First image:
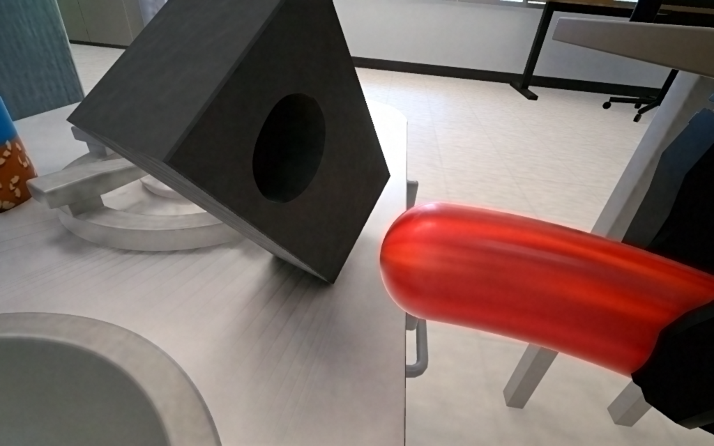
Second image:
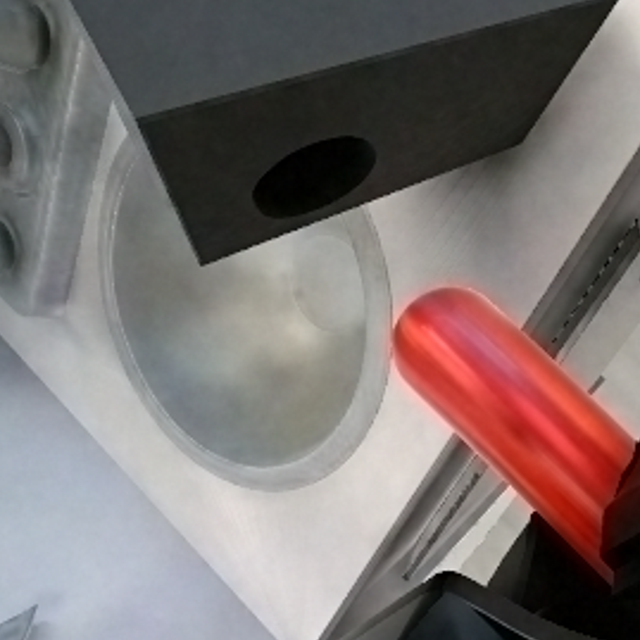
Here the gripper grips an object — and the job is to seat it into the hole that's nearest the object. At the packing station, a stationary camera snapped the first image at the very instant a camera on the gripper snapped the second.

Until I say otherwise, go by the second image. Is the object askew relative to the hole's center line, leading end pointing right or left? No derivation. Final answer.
left
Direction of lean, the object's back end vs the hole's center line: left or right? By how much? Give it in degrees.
15° right
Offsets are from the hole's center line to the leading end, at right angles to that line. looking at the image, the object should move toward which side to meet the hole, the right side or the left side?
the left side
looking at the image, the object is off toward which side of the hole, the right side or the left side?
the right side
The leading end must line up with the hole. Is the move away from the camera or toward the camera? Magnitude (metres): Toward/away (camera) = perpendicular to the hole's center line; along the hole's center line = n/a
0.0123 m toward
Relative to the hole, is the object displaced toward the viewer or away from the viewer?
Away from the viewer
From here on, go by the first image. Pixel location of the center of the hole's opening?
[293, 150]
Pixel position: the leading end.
[383, 239]
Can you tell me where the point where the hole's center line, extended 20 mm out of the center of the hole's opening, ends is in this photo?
[362, 172]
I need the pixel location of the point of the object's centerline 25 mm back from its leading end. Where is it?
[491, 280]
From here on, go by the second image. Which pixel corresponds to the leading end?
[409, 304]
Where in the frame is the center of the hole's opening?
[316, 179]
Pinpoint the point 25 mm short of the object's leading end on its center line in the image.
[490, 384]
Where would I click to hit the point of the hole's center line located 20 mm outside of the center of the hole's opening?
[365, 264]
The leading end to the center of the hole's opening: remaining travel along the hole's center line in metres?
0.0293 m
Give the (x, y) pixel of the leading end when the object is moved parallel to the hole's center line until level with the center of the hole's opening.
[345, 192]
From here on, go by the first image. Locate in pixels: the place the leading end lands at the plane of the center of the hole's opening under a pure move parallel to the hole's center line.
[285, 199]
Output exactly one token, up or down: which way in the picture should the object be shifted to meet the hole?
up
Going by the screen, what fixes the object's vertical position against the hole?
Bring it higher
